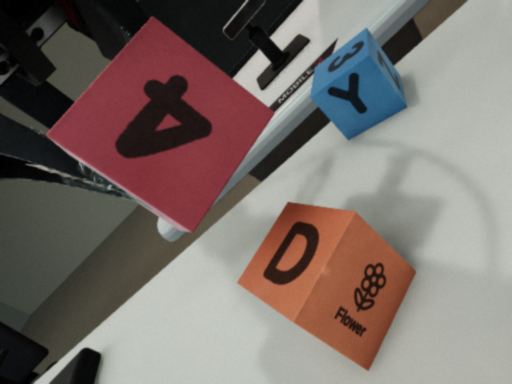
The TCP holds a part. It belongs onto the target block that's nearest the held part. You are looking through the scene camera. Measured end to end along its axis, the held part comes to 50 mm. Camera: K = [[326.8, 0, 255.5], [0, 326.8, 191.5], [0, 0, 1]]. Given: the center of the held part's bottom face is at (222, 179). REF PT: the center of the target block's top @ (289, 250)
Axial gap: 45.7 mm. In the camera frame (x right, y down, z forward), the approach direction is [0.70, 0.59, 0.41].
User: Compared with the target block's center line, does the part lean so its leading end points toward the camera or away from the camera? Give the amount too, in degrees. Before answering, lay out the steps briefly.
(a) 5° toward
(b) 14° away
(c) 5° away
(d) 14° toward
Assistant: If it were straight, the part would be seen about 71° from end-on
It's seen about 85° from end-on
Its tail end leans 85 - 71 = 14° away from the camera, so its leading end points toward the camera
Answer: d
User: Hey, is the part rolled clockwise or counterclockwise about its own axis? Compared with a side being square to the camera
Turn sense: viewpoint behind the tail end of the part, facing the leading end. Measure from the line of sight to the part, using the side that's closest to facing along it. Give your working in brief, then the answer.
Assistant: Across its leading end, its midline runs from (185, 232) to (255, 132)
Square to the camera, that would run from (185, 230) to (258, 129)
So it's rolled about 13° counterclockwise
Answer: counterclockwise
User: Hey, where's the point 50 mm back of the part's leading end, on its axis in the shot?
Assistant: (112, 101)
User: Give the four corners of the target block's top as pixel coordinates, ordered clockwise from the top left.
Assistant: (287, 201), (356, 210), (292, 323), (235, 283)
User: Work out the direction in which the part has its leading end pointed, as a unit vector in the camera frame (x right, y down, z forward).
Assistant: [0.80, 0.58, 0.18]
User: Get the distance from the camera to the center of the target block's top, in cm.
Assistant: 15.2 cm
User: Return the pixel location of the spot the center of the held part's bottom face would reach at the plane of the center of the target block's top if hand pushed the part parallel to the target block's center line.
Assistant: (295, 239)
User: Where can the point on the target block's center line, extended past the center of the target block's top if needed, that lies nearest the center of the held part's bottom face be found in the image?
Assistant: (214, 191)
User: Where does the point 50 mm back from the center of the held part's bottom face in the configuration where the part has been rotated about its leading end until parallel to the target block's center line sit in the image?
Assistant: (113, 90)
